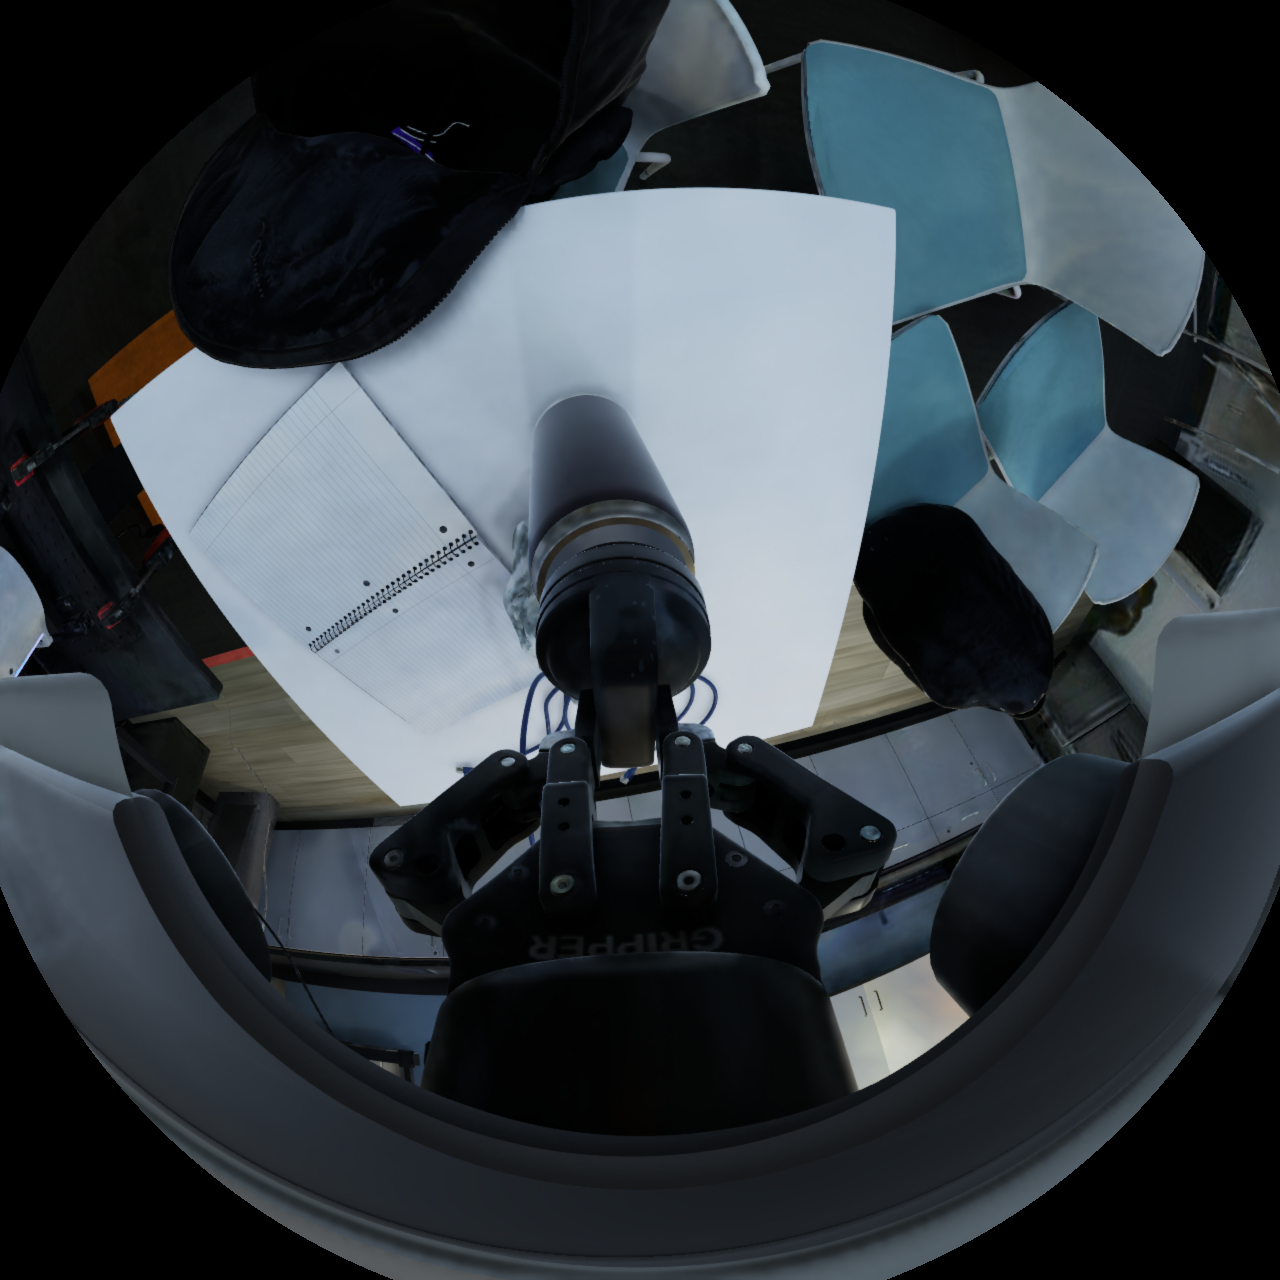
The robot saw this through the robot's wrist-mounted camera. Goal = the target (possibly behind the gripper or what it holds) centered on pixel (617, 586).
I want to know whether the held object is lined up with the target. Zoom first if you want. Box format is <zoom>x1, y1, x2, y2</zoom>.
<zoom>480, 450, 780, 750</zoom>
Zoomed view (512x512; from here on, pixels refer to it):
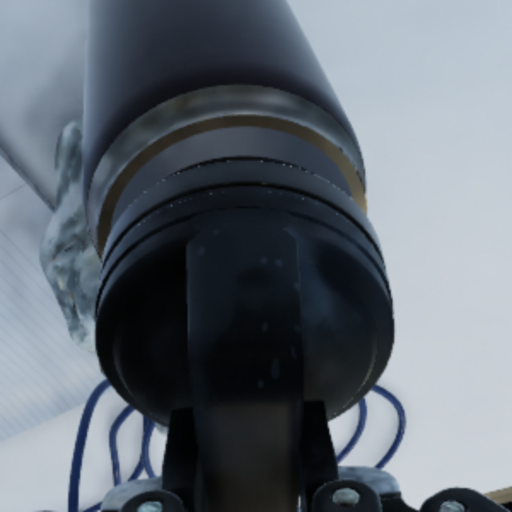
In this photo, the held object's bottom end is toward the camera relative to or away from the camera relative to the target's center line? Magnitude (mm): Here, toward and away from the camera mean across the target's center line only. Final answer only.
away, 5 mm
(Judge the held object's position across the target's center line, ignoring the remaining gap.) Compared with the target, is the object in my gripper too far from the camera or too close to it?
It's too far from the camera.
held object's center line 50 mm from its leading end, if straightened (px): (273,394)
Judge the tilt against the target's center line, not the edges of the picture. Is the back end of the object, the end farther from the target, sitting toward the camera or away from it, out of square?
Toward the camera
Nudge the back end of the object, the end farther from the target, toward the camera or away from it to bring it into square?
Away from it
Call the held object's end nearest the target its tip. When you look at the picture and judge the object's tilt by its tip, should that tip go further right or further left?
The tip should go further left.
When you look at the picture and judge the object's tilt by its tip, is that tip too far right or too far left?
The tip is too far right.
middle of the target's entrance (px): (234,233)
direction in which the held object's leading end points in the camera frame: [-0.05, -0.70, 0.72]
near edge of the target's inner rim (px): (210,129)
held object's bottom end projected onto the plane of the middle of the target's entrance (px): (239,247)
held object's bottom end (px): (242,260)
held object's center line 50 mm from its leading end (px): (247,394)
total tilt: 7°
